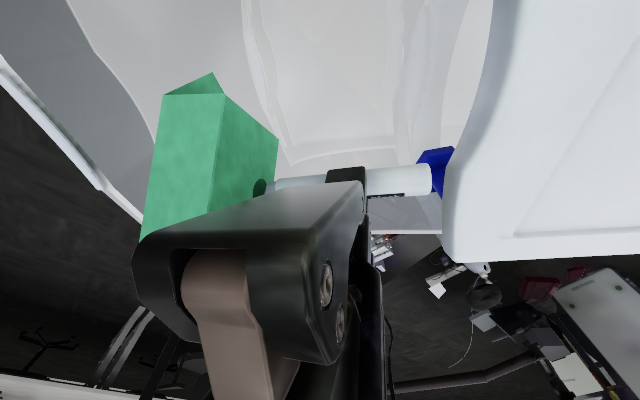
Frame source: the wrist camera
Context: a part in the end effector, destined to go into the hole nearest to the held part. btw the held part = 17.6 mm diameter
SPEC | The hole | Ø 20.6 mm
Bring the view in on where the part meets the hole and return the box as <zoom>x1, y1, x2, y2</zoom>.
<zoom>210, 140, 310, 240</zoom>
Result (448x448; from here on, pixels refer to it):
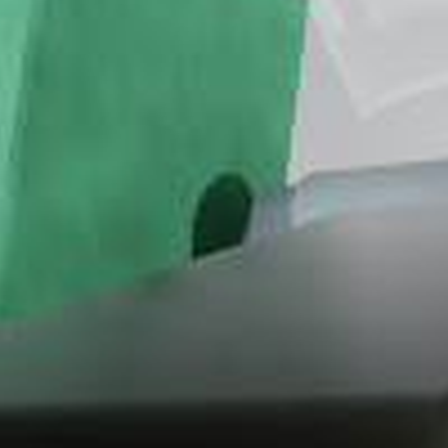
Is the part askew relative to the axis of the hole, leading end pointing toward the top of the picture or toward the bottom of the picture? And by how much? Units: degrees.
down, 9 degrees
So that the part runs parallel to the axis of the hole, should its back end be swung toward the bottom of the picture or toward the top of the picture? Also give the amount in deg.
down, 9 degrees
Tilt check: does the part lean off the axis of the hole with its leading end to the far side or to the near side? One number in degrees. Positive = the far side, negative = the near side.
3
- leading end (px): [244, 238]
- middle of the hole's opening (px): [227, 239]
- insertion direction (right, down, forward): [-0.96, -0.09, 0.25]
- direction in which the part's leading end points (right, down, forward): [-0.95, 0.07, 0.29]
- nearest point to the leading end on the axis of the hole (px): [252, 241]
